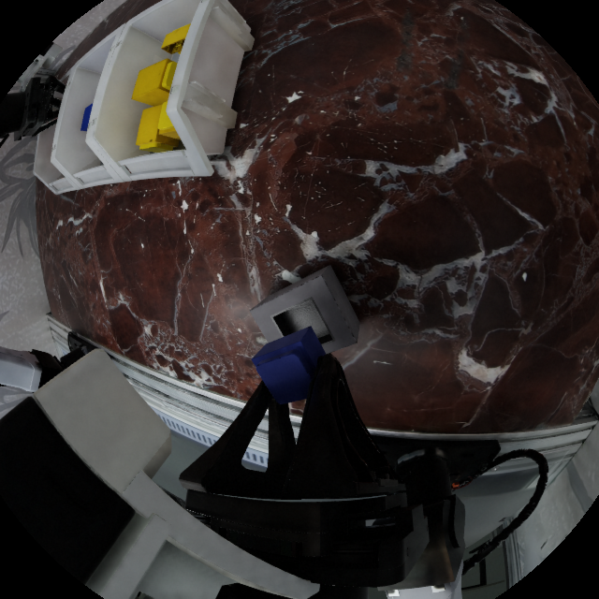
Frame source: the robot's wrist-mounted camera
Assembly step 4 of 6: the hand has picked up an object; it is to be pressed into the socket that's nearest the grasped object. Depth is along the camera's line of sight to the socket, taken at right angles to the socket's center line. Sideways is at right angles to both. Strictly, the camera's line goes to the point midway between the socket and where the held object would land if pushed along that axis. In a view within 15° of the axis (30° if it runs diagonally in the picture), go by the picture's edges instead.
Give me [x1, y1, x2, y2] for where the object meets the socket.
[260, 270, 410, 420]
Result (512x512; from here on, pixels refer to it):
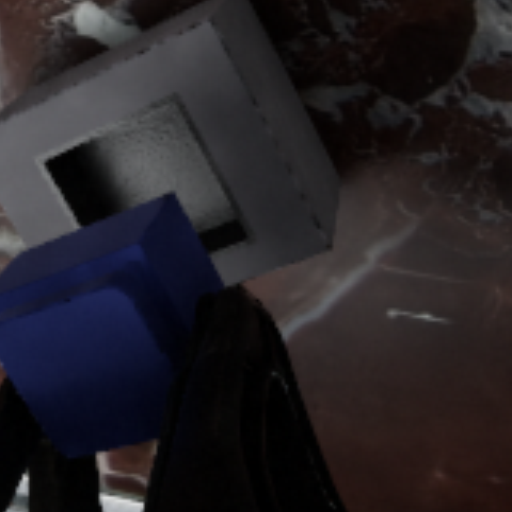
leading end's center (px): (136, 302)
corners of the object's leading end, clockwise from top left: (18, 252), (174, 190), (260, 350), (105, 396)
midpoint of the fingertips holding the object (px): (144, 346)
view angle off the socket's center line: 30°
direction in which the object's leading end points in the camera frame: [0.29, -0.28, 0.91]
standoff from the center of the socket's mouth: 37.0 mm
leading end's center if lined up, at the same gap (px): (86, 288)
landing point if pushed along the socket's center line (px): (185, 210)

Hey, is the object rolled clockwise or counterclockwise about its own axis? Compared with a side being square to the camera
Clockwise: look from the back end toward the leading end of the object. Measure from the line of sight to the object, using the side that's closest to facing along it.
clockwise

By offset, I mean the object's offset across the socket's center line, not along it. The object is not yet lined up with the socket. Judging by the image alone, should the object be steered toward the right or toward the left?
Toward the left
